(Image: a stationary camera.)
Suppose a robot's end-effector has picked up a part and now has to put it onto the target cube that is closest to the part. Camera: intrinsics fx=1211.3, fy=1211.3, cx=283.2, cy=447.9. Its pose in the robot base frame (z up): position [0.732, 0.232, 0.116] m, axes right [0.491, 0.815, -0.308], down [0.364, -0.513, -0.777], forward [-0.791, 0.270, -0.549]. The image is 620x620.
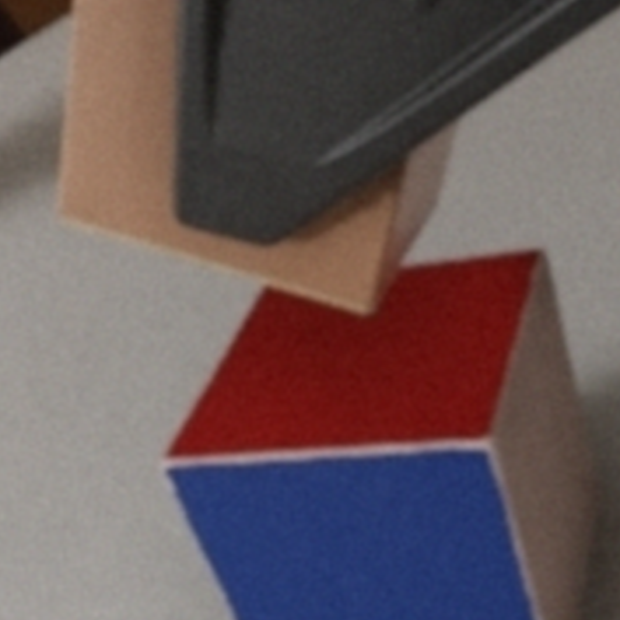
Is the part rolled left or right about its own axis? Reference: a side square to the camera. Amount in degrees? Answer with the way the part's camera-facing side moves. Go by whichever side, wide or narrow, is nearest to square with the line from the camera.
Left, 14 deg
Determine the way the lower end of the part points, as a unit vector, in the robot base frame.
[-0.21, -0.42, -0.88]
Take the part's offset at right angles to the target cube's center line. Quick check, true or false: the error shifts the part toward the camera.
False
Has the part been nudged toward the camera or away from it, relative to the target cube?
Away from it
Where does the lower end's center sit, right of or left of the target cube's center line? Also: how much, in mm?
Left, 5.9 mm
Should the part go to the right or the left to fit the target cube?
It should go to the right.
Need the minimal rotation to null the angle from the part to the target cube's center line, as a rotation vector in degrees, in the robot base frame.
[25, -13, 0]
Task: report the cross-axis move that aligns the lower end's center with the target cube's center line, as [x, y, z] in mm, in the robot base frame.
[17.2, -0.9, 0.0]
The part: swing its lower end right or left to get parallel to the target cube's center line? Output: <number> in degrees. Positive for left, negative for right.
-28
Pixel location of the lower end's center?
(263, 219)
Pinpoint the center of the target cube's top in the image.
(359, 349)
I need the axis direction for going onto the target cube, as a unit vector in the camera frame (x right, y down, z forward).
[0.31, 0.78, 0.55]
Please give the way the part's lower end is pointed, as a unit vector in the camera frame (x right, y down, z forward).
[-0.18, 0.83, 0.54]
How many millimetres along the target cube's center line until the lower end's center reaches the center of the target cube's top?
13.3 mm
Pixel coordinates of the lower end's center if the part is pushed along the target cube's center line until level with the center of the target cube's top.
(295, 307)
